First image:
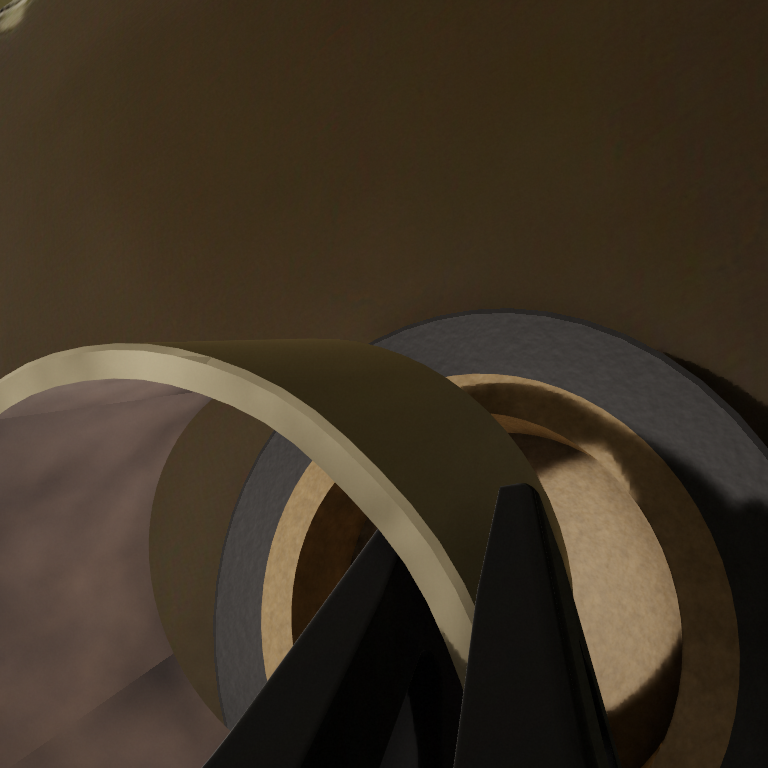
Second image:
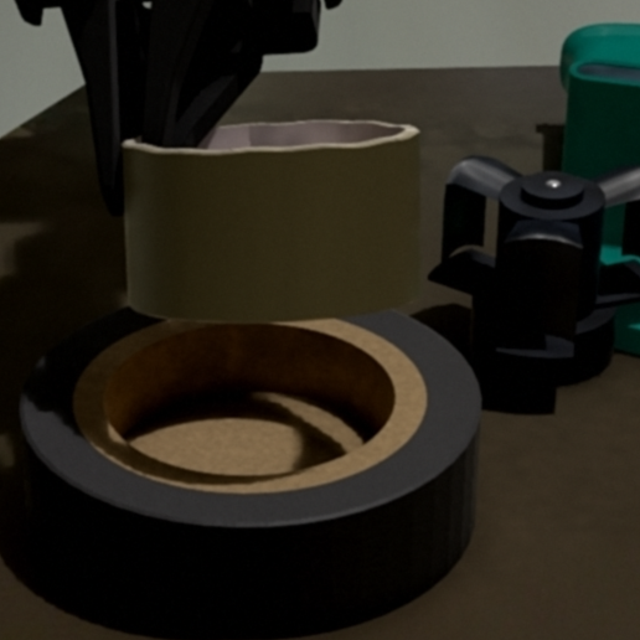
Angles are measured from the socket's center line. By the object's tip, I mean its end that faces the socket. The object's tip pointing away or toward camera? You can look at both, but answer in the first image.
away
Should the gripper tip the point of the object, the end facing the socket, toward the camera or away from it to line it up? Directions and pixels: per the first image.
Toward the camera
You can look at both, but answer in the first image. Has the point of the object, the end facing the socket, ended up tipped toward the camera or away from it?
Away from it
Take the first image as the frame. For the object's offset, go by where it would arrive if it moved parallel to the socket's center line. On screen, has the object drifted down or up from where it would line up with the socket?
Up
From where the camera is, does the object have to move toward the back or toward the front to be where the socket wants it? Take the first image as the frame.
front
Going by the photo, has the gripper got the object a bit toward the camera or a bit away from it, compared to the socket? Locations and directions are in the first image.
A bit away from the camera, 9.0 mm.
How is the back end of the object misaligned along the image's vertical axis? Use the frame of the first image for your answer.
Tilted down
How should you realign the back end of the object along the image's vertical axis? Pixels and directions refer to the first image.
Tilt it up
